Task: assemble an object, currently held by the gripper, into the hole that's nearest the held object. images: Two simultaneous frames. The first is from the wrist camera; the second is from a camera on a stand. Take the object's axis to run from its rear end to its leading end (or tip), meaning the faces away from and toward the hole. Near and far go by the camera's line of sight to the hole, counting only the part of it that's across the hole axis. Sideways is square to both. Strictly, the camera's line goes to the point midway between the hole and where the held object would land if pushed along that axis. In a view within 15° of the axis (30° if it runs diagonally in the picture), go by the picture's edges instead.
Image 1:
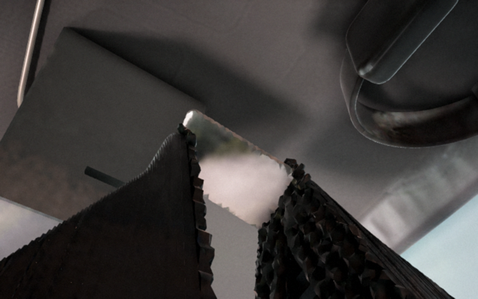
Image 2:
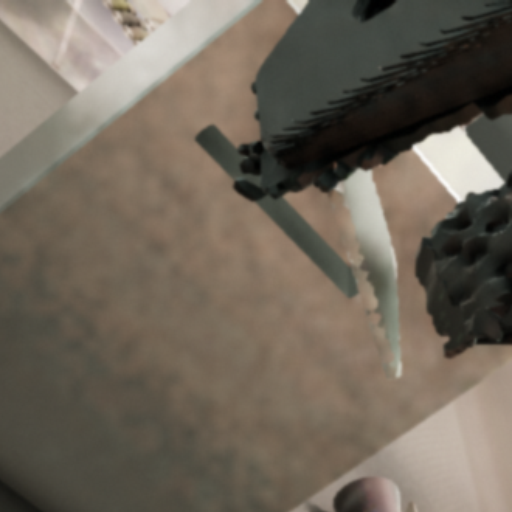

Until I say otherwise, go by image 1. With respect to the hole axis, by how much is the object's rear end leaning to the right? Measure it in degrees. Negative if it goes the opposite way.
-15
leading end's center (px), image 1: [212, 200]
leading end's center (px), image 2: [362, 162]
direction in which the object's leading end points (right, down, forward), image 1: [-0.39, 0.78, 0.49]
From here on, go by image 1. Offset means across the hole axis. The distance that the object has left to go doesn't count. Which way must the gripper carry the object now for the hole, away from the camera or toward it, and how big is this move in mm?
Away from the camera, 16 mm.
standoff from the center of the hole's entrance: 32 mm
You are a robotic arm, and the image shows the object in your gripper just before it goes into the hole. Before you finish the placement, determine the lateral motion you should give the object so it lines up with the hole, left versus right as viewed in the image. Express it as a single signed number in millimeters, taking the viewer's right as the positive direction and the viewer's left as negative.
-18 mm
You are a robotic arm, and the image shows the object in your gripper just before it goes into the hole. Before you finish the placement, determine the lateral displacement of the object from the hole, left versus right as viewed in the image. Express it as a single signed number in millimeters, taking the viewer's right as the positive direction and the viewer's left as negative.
+18 mm
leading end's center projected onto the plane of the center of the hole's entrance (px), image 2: [361, 66]
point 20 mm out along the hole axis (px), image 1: [164, 152]
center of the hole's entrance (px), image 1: [132, 190]
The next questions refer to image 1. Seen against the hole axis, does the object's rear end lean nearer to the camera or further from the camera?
further
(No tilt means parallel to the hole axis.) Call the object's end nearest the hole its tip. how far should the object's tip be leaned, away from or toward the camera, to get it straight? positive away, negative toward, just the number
+3°
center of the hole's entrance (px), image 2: [284, 215]
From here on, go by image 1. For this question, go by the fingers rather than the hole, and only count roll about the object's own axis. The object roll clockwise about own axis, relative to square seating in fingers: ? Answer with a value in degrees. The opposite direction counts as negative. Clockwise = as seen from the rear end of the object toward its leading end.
+25
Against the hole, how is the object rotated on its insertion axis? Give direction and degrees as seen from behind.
Clockwise 27°
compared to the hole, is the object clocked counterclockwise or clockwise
clockwise
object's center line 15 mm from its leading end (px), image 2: [364, 256]
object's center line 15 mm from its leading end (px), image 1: [235, 154]
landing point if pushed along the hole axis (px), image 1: [150, 260]
